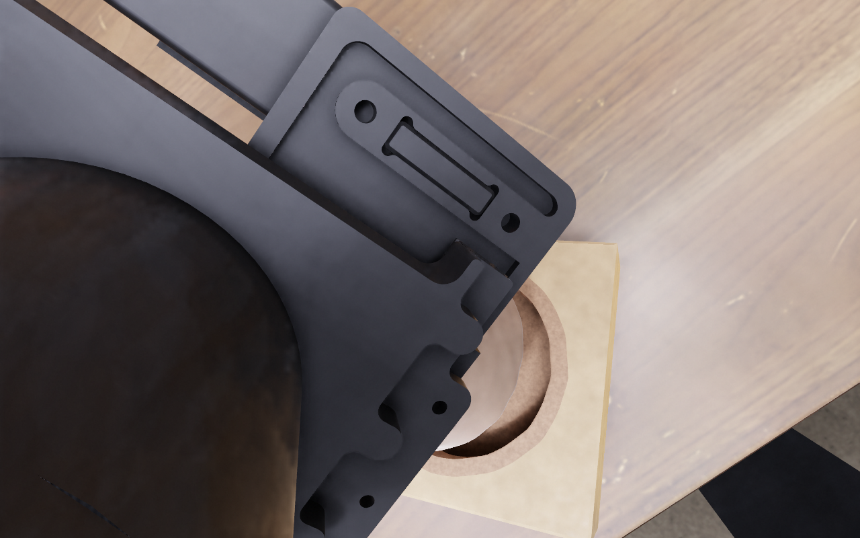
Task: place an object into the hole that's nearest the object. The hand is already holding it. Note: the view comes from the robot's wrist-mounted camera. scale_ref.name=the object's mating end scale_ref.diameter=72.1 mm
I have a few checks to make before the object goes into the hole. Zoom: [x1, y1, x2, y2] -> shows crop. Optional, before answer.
[170, 168, 540, 538]
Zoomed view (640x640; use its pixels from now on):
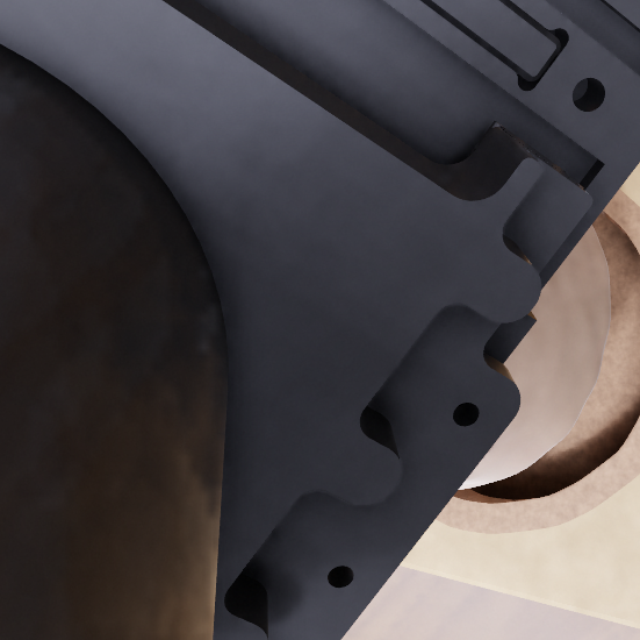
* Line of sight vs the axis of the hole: 19.7 degrees
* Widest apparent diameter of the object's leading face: 333 px
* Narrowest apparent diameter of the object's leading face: 271 px
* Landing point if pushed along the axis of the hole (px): (480, 323)
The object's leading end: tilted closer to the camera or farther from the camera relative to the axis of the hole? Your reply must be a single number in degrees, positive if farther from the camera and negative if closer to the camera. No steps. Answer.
-12.1
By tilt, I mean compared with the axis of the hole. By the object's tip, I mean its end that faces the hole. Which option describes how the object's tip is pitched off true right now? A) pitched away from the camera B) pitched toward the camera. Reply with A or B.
B
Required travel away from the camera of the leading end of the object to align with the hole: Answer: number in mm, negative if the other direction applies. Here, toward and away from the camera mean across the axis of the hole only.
-3.9
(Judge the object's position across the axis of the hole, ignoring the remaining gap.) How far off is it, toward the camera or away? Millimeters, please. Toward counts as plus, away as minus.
-3.9 mm
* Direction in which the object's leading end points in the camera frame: [0.55, 0.29, 0.79]
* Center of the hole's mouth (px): (494, 331)
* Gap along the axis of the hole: 12.2 mm
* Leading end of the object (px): (461, 316)
